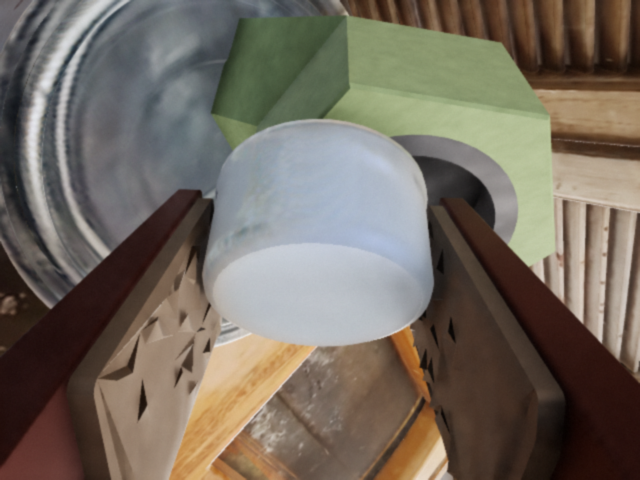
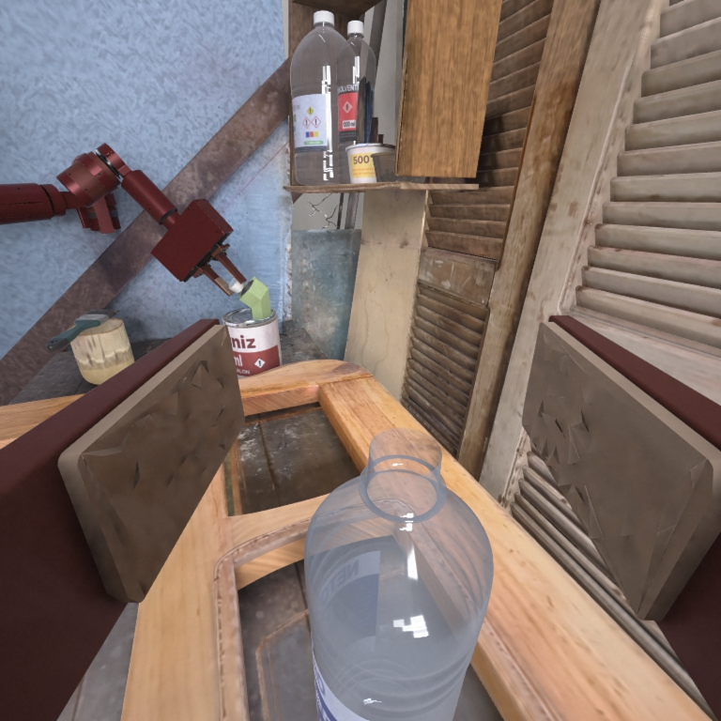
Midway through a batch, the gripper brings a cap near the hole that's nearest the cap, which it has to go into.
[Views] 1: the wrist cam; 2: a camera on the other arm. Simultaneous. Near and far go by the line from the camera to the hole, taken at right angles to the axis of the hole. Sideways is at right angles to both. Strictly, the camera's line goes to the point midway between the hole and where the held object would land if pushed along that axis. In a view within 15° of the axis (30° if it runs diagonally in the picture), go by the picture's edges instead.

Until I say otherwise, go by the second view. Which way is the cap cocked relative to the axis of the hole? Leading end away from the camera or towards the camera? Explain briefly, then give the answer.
If it were straight, the cap would be seen about 79° from end-on
It's seen about 71° from end-on
Its back end leans 79 - 71 = 8° towards the camera, so its leading end points away from the camera
Answer: away
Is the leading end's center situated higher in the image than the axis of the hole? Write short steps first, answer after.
Leading end at [240, 287], hole at [247, 287]
Gap along the axis ≈ 7.2 mm
Pushed straight in, it lands at [243, 289]
Its miss has a component of 3.5 px down in the image
Scale that way ≈ 0.5 px/mm
Offset = 3.5 / 0.5 = 7.0 mm
Answer: no
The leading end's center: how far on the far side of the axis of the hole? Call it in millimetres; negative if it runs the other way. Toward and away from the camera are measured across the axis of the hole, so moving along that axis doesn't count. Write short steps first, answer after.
The second view: leading end at [240, 287], hole at [247, 287]
The first view: leading end at [321, 202], hole at [401, 231]
Let g be the gap along the axis, d the offset away from the second view's camera, and s the offset downward in the second view
s ≈ 7.0 mm
In the second view it looks 10.7 mm out along the axis: 0.98 g + 0.21 d = 10.7
In the first view it looks -6.2 mm out along the axis: 0.69 g - 0.7 d + 0.18 s = -6.2
Solving: g = 7.1 mm, d = 17.7 mm
Answer: 17.7
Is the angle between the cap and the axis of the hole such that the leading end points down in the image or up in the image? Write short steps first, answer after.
Leading end at [240, 287]
10 mm back along its center line: [236, 284]
If it were straight, that would be at [236, 283]
The difference has a component of 0.4 px down in the image
At about 0.5 px/mm, that's 0.4 / 0.5 = 0.8 mm
Its back end leans asin(0.8 / 10) = 5° that way, so its leading end points up in the image
Answer: up
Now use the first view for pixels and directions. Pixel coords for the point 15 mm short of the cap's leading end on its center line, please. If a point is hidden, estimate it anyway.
[317, 287]
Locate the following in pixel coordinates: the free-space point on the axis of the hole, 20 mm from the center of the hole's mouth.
[414, 323]
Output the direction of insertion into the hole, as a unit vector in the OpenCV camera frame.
[0.03, -0.70, 0.72]
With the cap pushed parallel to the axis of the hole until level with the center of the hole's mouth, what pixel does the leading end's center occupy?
[322, 174]
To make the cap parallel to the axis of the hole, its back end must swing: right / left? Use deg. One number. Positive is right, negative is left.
1
